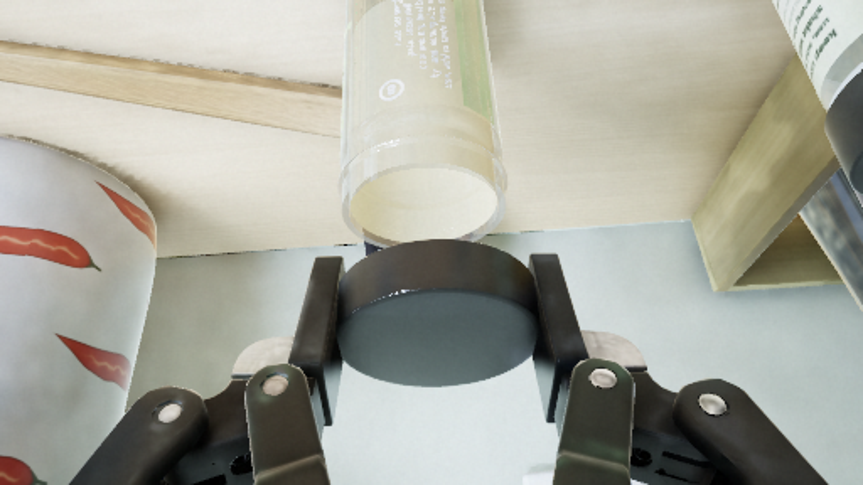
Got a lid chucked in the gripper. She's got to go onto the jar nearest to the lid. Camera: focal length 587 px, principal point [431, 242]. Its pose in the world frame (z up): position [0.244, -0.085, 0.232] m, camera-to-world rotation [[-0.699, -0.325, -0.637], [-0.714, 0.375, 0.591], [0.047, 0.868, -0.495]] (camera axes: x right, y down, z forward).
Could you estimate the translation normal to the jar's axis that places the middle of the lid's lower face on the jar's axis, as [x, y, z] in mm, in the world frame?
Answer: [1.0, 1.8, 0.0]
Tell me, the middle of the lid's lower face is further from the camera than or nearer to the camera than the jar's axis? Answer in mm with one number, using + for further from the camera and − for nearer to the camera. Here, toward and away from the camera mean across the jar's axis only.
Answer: -0.5
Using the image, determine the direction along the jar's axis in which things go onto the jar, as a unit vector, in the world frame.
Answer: [0.00, 0.00, -1.00]
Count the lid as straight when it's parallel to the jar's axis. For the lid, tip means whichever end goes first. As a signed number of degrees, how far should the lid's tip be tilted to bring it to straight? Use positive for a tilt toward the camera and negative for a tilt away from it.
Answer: +8°
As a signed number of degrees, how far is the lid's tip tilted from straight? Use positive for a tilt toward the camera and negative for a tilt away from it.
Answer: -8°
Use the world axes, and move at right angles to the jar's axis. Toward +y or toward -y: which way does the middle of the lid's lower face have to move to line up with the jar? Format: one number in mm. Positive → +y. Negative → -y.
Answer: 1.8
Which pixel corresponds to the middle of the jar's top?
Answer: [424, 213]
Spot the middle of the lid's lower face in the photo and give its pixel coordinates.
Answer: [436, 299]
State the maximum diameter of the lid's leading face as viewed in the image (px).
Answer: 201
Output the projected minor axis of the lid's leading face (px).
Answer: 107
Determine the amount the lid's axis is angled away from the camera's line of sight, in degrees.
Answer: 58
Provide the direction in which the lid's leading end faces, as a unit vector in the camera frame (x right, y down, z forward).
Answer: [-0.03, -0.79, 0.61]
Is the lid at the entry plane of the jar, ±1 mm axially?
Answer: No
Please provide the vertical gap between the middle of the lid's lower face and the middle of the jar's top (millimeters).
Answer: 26.4
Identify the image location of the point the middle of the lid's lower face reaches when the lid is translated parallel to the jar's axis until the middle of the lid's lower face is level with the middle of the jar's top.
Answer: [431, 211]
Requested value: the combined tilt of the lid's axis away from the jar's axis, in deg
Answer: 8
